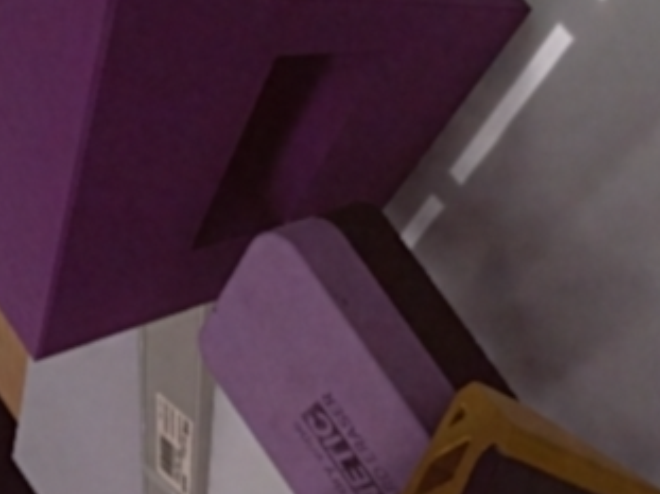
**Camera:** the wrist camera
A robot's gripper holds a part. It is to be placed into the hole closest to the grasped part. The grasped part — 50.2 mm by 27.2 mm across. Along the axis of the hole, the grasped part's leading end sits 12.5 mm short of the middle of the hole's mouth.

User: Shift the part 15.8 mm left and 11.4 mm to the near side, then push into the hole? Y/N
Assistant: No. That move goes the wrong way. Tilt the part's back end 3 degrees to the near side, pivoting on its leading end. Move the part 15.8 mm right and 11.4 mm to the near side. Then guide it straight in.

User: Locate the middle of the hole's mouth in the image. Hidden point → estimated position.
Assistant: [281, 158]

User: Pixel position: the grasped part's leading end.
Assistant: [268, 265]

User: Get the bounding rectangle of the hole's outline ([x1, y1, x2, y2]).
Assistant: [189, 51, 387, 251]

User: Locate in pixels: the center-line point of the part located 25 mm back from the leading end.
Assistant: [332, 356]

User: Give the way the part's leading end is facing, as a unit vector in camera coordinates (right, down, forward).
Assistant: [-0.58, -0.81, 0.06]

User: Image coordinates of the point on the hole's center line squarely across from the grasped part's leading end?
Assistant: [315, 205]

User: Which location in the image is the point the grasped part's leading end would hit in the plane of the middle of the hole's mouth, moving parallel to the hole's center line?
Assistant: [237, 222]
